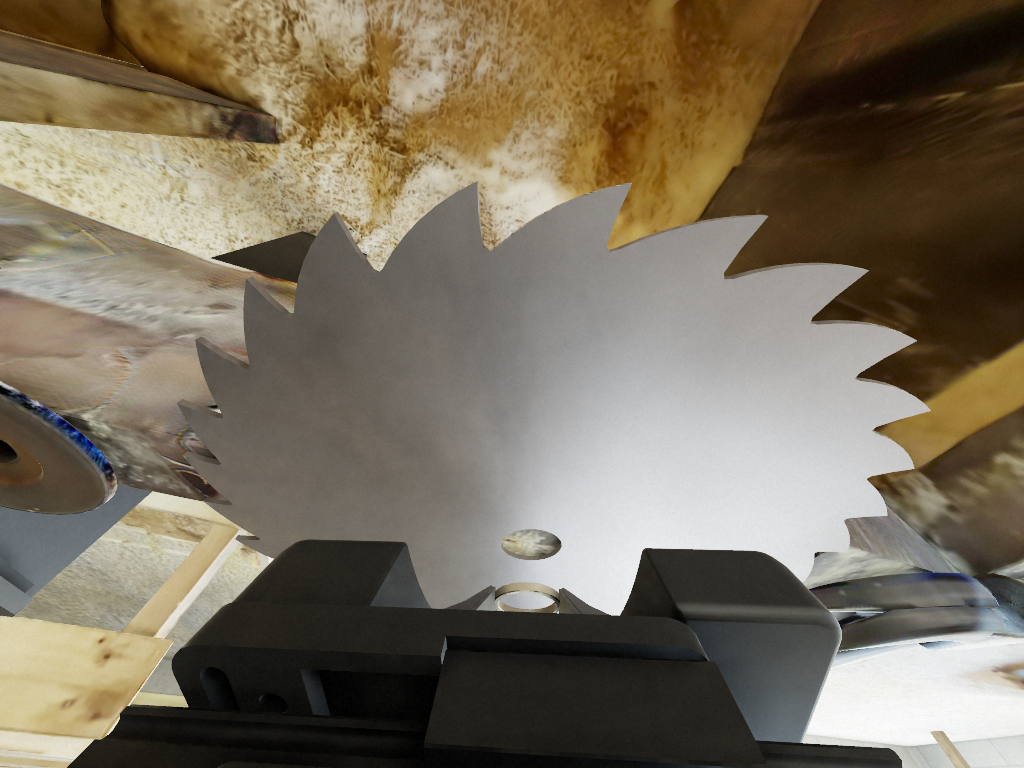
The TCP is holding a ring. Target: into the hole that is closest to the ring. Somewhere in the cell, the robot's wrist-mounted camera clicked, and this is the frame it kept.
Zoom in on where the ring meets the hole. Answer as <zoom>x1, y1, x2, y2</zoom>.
<zoom>450, 510, 590, 650</zoom>
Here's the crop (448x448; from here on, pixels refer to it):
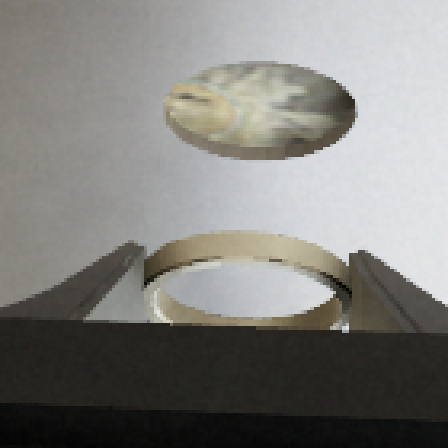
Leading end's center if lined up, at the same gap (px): (263, 269)
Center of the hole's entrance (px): (259, 114)
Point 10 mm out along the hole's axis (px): (261, 181)
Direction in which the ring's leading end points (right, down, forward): [0.04, -0.56, 0.83]

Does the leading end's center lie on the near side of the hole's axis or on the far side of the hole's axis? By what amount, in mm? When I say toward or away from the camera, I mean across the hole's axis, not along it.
4 mm to the far side

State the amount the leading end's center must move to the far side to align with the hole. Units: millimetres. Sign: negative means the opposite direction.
-4
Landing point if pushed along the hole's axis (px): (244, 125)
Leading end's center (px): (246, 280)

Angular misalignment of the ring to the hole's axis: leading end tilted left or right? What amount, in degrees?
1° right
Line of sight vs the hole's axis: 63°
